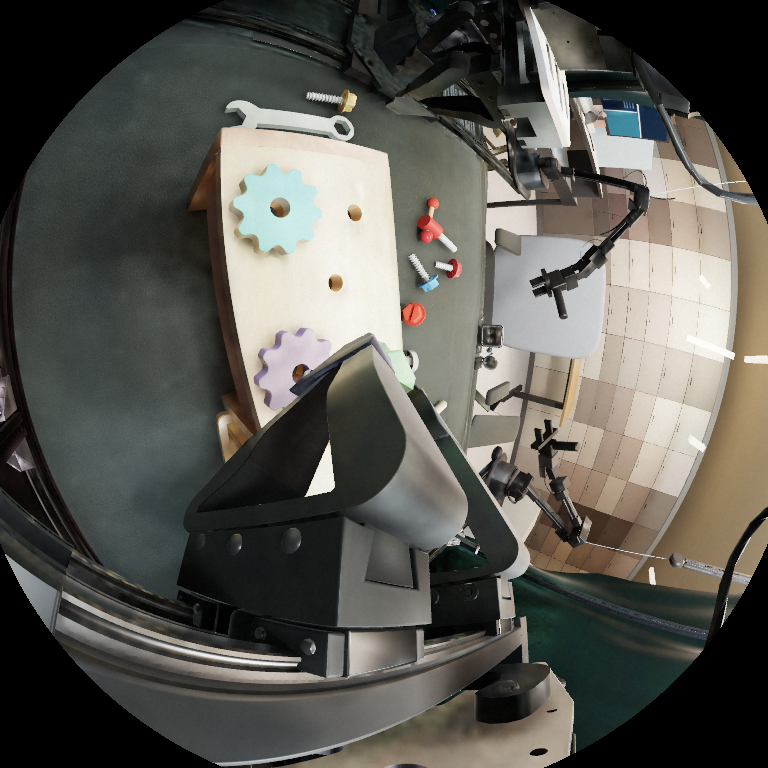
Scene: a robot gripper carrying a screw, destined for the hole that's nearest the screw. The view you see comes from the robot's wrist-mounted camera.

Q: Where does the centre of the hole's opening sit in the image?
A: (301, 374)

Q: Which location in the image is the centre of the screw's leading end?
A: (309, 379)

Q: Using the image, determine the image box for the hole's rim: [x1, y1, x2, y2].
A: [292, 364, 310, 384]

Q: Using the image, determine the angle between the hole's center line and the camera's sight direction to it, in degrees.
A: 31°

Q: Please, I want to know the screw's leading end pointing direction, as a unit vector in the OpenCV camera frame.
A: [-0.72, -0.03, 0.69]

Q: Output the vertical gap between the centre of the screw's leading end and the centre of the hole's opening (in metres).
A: 0.017 m

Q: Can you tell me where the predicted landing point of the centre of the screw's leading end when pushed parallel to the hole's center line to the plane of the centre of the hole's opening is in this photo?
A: (295, 373)

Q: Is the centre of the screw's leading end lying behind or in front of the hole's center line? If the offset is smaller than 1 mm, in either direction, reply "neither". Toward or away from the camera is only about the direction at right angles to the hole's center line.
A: In front
